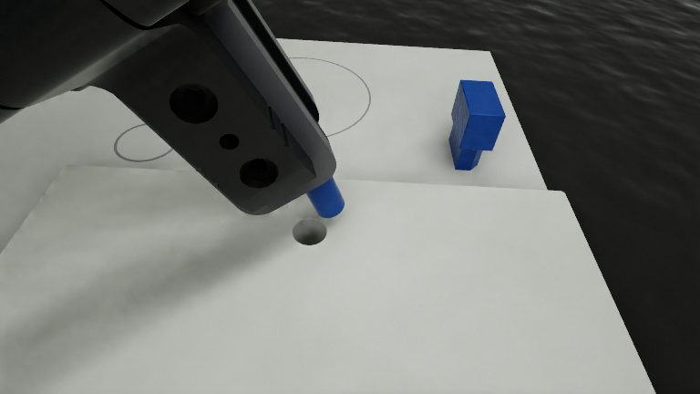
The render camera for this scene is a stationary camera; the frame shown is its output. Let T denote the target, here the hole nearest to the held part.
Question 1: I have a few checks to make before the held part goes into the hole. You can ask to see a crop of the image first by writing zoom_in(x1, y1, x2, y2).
zoom_in(280, 160, 390, 270)
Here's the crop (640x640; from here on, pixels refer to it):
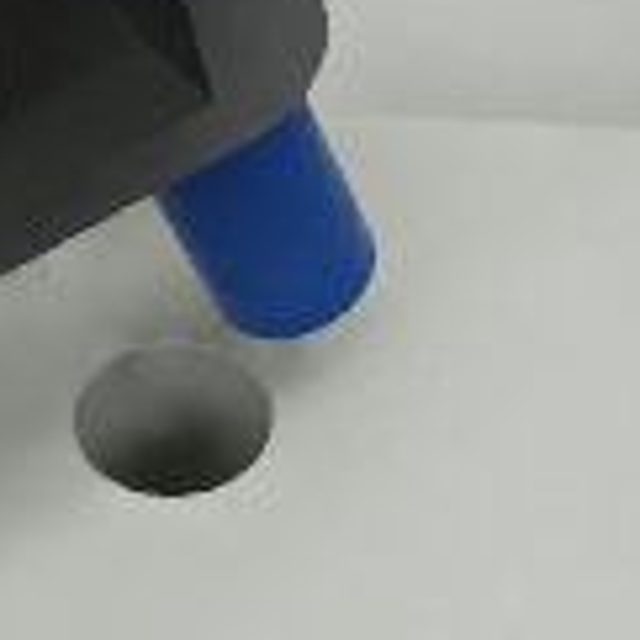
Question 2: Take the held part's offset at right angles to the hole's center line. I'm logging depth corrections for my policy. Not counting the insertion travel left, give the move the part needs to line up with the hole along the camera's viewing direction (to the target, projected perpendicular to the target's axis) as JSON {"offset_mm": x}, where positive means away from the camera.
{"offset_mm": -3.8}
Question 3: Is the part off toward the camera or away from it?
away
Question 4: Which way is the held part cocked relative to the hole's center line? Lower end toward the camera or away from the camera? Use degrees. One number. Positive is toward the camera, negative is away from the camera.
-5
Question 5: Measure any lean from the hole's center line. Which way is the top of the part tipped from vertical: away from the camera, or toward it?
toward
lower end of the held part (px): [297, 273]
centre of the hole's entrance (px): [173, 414]
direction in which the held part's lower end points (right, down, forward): [0.27, 0.58, 0.76]
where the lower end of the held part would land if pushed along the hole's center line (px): [294, 349]
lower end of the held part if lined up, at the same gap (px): [171, 338]
